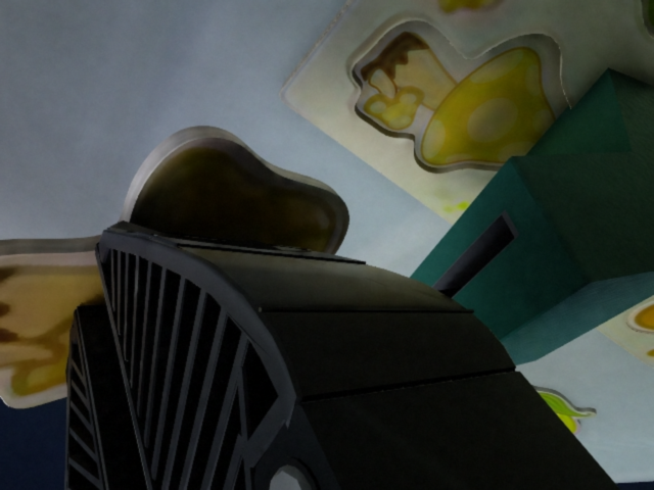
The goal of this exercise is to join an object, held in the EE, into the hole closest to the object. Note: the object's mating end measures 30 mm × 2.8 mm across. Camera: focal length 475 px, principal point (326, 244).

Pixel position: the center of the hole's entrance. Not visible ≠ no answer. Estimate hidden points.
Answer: (465, 268)
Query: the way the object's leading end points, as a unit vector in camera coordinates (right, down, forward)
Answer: [0.86, -0.35, 0.37]
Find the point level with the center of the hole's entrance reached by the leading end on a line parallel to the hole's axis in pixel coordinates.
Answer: (466, 208)
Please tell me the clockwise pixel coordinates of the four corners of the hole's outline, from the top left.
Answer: (501, 214), (514, 237), (436, 312), (427, 291)
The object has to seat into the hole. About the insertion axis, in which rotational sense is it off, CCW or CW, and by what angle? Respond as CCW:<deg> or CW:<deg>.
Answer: CCW:12
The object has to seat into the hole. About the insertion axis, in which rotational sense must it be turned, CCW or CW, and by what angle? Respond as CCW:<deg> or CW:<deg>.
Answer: CW:12
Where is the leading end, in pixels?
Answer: (345, 218)
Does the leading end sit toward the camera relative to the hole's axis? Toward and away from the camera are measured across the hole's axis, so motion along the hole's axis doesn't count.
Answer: Yes
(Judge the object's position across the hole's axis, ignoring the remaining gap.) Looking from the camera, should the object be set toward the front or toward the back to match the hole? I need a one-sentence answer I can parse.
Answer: It should be set toward the back.
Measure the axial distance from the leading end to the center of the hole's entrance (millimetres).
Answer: 28.4
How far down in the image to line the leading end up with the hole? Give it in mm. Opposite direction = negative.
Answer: 13.0
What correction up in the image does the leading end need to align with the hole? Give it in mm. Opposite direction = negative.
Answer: -13.0
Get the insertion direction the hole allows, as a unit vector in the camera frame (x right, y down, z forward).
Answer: [0.92, -0.10, 0.37]
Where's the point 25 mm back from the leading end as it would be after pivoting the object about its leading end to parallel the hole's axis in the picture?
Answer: (214, 230)
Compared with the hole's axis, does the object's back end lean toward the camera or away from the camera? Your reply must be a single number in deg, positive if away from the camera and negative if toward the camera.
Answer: 0
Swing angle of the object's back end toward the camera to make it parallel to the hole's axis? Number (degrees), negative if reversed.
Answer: 0
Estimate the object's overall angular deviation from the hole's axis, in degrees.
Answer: 15
